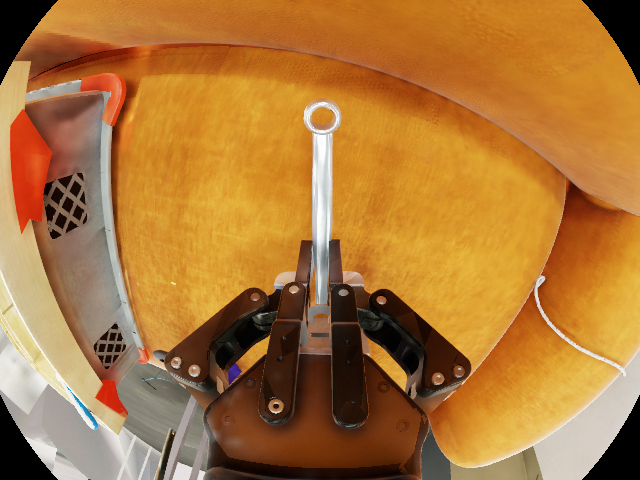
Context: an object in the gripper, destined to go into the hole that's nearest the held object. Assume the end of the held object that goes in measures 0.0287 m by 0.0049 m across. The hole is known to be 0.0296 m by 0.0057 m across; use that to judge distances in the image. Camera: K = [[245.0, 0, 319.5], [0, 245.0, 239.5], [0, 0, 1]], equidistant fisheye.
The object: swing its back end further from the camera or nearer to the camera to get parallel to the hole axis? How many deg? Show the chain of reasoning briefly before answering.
Leading end at [321, 321]
50 mm back along its center line: [321, 281]
If it were straight, that would be at [320, 275]
The difference has a component of 6.0 px nearer to the camera
At about 0.84 px/mm, that's 6.0 / 0.84 = 7.1 mm
Its back end leans asin(7.1 / 50) = 8° that way, so its leading end points further from the camera
So: Further, 8 degrees
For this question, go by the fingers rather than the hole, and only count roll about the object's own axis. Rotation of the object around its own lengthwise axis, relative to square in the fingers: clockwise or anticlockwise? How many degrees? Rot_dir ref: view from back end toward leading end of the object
Anticlockwise, 3 degrees
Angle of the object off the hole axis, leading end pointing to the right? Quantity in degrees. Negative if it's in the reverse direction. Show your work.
Leading end at [321, 321]
50 mm back along its center line: [321, 281]
If it were straight, that would be at [320, 275]
The difference has a component of 1.5 px to the right
At about 1.4 px/mm, that's 1.5 / 1.4 = 1.1 mm
Its back end leans asin(1.1 / 50) = 1° that way, so its leading end points to the left
So: -1
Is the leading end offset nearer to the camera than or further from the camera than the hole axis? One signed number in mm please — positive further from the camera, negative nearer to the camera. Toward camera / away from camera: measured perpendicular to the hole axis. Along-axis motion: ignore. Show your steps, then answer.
Leading end at [321, 321], hole at [325, 335]
Gap along the axis ≈ 29.2 mm
Pushed straight in, it lands at [322, 342]
Its miss has a component of 7.5 px nearer to the camera
Scale that way ≈ 0.8 px/mm
Offset = 7.5 / 0.8 = 9.4 mm
So: -9.4
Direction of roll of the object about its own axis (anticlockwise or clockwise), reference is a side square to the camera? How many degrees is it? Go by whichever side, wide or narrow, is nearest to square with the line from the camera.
Anticlockwise, 2 degrees
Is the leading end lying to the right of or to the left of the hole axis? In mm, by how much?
Left, 3.7 mm
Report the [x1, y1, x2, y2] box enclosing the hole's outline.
[310, 332, 341, 337]
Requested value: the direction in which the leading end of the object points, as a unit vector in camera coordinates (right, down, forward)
[0.00, 0.81, 0.59]
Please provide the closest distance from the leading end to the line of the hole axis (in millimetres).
10.0 mm
